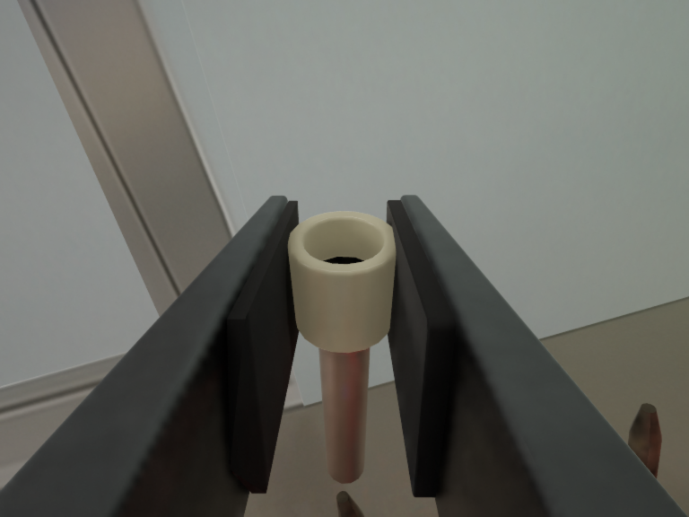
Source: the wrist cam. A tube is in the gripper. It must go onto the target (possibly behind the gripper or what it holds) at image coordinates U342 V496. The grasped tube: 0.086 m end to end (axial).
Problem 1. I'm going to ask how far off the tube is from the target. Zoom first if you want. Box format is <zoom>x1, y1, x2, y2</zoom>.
<zoom>300, 387, 430, 517</zoom>
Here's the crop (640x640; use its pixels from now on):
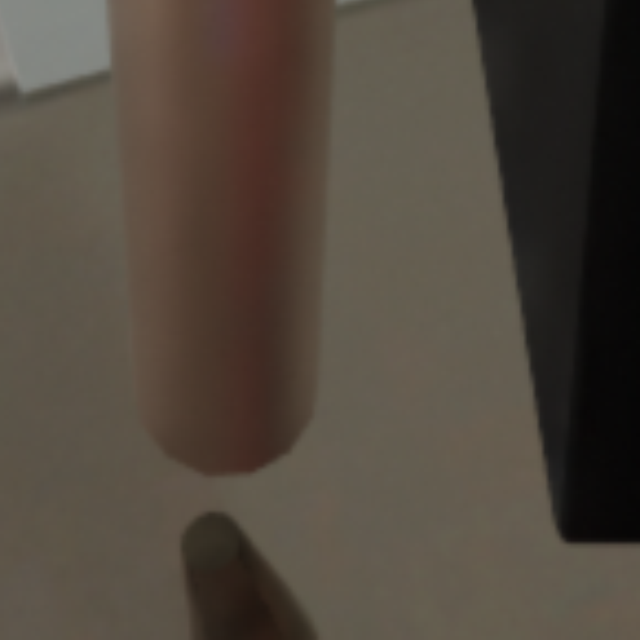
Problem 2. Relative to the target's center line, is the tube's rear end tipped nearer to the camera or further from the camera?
Nearer
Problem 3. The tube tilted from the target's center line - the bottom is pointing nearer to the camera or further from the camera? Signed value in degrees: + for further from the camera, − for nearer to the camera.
+15
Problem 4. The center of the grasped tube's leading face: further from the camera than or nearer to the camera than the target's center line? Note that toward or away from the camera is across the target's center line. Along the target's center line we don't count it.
Further
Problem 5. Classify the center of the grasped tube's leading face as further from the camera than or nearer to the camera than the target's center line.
Further
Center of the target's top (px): x=210, y=541
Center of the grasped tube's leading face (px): x=225, y=379
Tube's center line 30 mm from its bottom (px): x=223, y=110
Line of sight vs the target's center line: 36 deg
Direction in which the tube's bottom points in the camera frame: [0.01, 0.80, 0.60]
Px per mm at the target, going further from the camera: 14.4
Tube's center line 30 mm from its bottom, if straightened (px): x=106, y=39
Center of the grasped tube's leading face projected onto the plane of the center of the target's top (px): x=252, y=456
